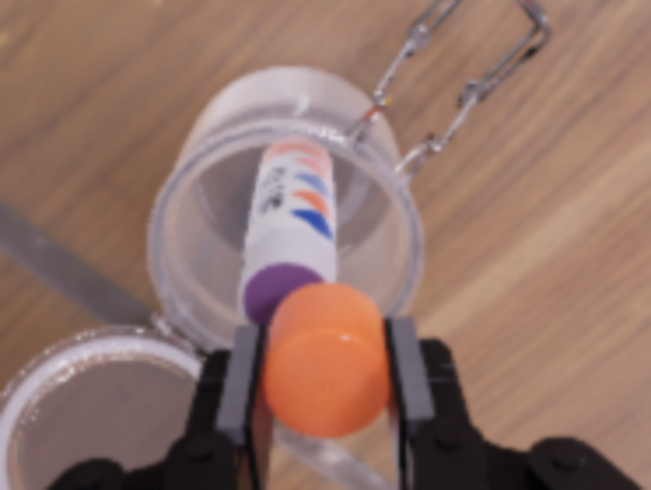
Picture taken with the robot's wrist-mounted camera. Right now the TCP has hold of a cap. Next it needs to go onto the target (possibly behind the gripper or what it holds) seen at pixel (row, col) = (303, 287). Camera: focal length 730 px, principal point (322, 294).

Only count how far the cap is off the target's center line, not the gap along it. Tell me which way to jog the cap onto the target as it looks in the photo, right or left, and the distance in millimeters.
Left, 10.1 millimeters
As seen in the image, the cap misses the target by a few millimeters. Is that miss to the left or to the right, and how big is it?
To the right, 10.1 mm
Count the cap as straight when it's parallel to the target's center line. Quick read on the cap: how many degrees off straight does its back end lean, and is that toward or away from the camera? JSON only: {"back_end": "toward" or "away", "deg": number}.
{"back_end": "toward", "deg": 6}
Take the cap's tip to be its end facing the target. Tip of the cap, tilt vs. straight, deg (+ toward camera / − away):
-6°
